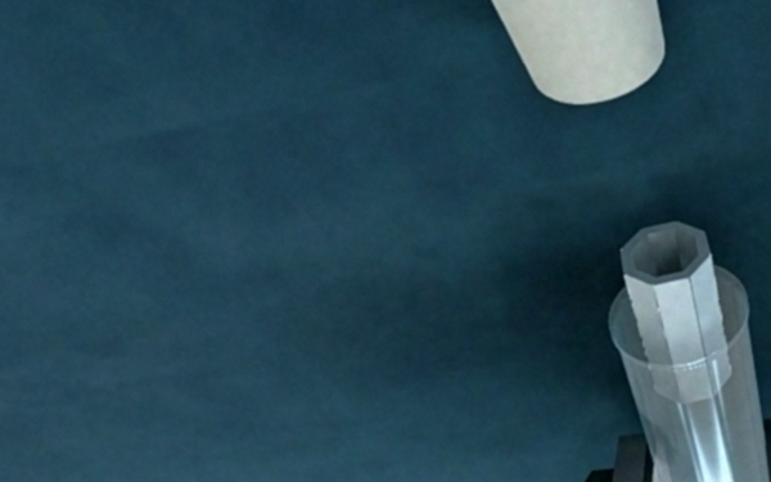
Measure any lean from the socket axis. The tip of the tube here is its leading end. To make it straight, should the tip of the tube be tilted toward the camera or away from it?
The tip should be tilted 4° toward the camera.
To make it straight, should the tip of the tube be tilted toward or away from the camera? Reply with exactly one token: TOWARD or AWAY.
TOWARD
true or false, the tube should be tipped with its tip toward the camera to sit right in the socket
true
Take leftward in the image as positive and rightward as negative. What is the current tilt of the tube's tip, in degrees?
-4°
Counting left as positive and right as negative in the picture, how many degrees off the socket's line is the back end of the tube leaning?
4°
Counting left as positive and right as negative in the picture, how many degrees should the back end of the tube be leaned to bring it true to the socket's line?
-4°
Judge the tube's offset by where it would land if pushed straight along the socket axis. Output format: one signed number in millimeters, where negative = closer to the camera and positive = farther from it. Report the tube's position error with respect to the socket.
-2.7
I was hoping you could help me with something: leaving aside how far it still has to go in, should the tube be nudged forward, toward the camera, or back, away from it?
back
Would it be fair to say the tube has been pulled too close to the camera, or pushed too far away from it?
pulled
